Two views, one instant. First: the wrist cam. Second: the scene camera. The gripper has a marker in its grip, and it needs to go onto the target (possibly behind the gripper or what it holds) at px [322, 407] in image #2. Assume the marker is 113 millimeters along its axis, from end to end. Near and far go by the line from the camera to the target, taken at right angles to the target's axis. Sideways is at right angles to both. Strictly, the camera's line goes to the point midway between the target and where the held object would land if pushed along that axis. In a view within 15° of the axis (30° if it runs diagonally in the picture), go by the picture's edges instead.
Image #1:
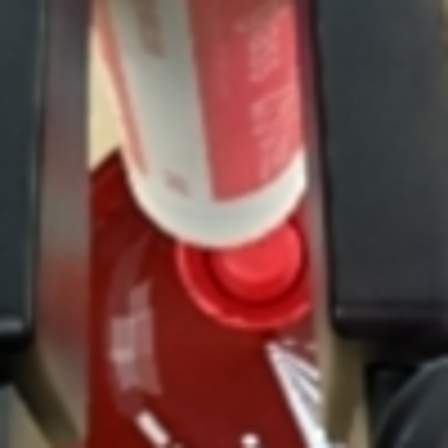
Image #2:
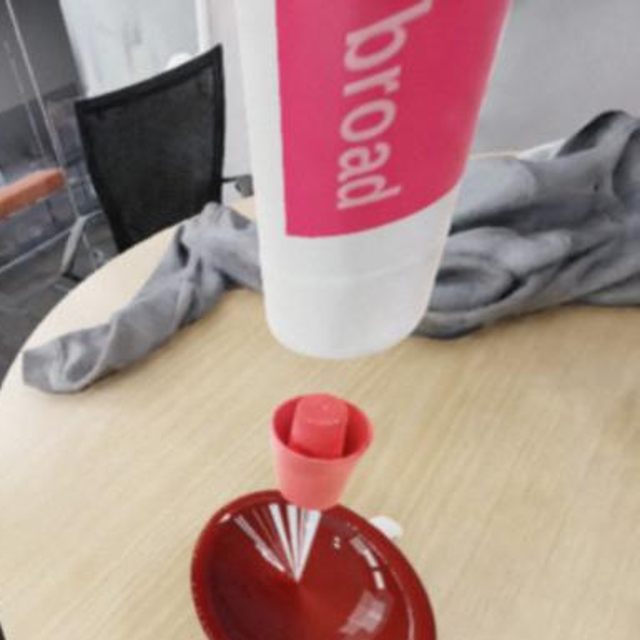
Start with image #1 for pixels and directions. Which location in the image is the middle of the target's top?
(254, 243)
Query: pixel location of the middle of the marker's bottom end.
(218, 159)
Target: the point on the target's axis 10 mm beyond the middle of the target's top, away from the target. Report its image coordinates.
(254, 235)
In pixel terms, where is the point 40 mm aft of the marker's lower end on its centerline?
(202, 19)
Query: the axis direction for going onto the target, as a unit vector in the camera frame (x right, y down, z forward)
[0.05, 0.31, 0.95]
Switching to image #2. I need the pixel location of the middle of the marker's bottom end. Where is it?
(338, 312)
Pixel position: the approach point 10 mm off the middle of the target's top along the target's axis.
(328, 370)
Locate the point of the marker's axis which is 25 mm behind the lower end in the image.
(353, 100)
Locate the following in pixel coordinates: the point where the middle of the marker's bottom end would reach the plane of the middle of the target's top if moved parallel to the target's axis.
(317, 434)
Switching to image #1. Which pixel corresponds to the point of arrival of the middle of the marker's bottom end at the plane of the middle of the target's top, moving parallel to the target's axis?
(224, 191)
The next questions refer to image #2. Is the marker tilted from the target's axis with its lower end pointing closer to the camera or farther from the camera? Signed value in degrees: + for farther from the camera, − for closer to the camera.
7.5
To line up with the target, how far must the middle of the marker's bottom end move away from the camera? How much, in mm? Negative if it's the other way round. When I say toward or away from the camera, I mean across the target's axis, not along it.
7
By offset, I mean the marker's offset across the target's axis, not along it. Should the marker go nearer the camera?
No
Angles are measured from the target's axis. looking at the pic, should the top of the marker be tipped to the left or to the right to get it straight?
right
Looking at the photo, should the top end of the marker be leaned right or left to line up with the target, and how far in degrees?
Right, 3.9°
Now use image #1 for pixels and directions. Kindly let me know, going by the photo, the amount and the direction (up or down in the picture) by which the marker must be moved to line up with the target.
Down, 6 mm
